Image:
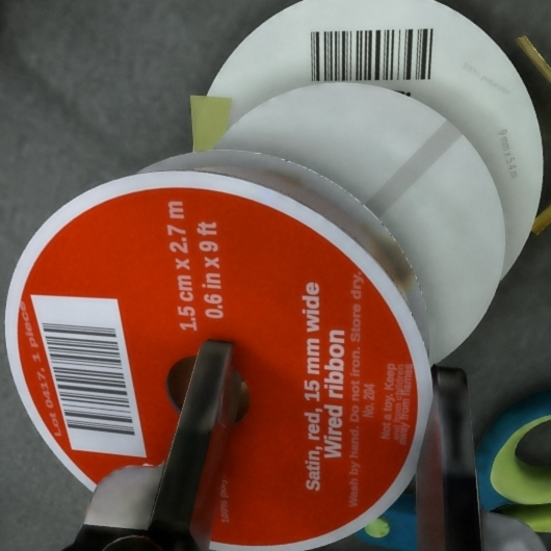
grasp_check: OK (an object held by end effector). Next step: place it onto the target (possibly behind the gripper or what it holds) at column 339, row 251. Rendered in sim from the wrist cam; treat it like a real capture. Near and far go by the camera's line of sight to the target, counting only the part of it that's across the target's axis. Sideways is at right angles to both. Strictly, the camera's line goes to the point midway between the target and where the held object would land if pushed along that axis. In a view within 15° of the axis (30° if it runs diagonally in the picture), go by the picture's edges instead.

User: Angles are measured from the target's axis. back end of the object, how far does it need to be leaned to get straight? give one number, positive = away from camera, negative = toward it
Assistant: -4°
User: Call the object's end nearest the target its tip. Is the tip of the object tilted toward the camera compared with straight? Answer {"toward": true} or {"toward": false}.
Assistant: {"toward": true}
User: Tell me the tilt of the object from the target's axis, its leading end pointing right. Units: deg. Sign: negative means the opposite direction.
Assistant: 1
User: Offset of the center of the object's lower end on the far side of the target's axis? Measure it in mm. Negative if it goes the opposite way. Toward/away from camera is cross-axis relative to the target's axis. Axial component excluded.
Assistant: 32.7
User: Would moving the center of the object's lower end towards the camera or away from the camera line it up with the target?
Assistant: towards
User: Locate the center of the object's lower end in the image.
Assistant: [241, 338]
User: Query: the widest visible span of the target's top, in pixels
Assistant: 322
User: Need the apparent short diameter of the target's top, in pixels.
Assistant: 304
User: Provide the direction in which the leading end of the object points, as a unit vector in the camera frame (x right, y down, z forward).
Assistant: [0.18, -0.39, 0.91]
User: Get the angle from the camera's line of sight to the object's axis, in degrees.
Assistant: 35
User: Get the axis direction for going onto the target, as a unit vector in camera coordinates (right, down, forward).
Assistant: [0.13, -0.34, 0.93]
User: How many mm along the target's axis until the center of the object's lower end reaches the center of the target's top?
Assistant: 5.7 mm
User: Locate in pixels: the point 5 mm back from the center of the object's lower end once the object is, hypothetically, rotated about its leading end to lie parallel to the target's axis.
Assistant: [236, 347]
